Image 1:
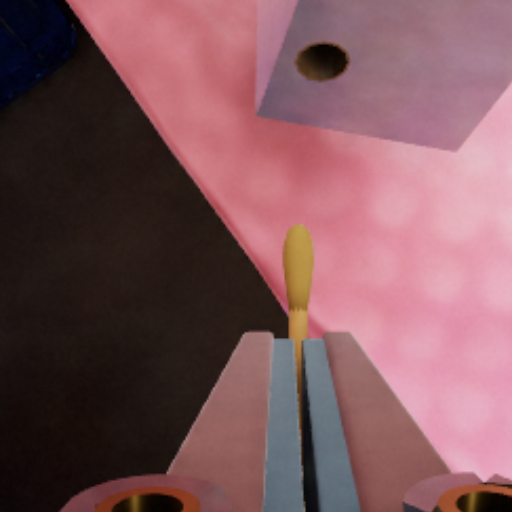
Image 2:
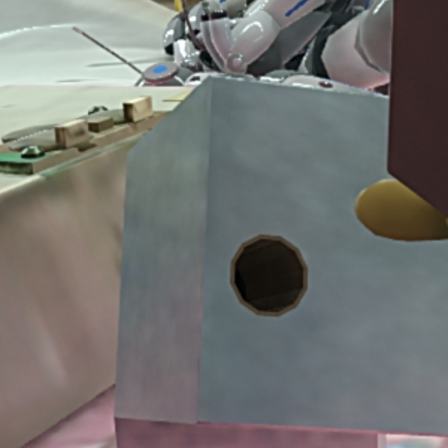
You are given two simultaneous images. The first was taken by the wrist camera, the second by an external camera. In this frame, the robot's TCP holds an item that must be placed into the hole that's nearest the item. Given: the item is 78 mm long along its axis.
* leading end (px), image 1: [298, 225]
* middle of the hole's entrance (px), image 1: [322, 62]
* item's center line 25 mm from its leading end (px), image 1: [298, 387]
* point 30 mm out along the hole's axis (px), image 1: [324, 213]
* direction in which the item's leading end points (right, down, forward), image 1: [0.00, -0.99, 0.11]
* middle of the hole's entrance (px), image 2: [269, 275]
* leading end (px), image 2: [366, 205]
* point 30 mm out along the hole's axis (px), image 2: [397, 236]
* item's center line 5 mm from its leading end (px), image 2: [399, 210]
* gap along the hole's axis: 34 mm
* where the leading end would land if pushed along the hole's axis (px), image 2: [229, 258]
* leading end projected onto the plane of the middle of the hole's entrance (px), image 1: [298, 50]
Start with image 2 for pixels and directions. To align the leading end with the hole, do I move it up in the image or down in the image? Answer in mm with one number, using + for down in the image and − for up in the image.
3
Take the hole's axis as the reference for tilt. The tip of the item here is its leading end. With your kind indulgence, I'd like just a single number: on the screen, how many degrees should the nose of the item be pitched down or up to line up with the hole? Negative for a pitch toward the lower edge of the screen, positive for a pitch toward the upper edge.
-14°
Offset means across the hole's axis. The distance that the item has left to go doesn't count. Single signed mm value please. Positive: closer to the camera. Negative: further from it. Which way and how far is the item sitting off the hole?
4
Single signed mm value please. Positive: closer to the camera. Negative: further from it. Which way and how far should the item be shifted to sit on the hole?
-4
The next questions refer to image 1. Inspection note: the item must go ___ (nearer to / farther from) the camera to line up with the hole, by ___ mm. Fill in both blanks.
Farther from, 3 mm
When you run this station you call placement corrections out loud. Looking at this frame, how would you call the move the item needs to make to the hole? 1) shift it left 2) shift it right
2
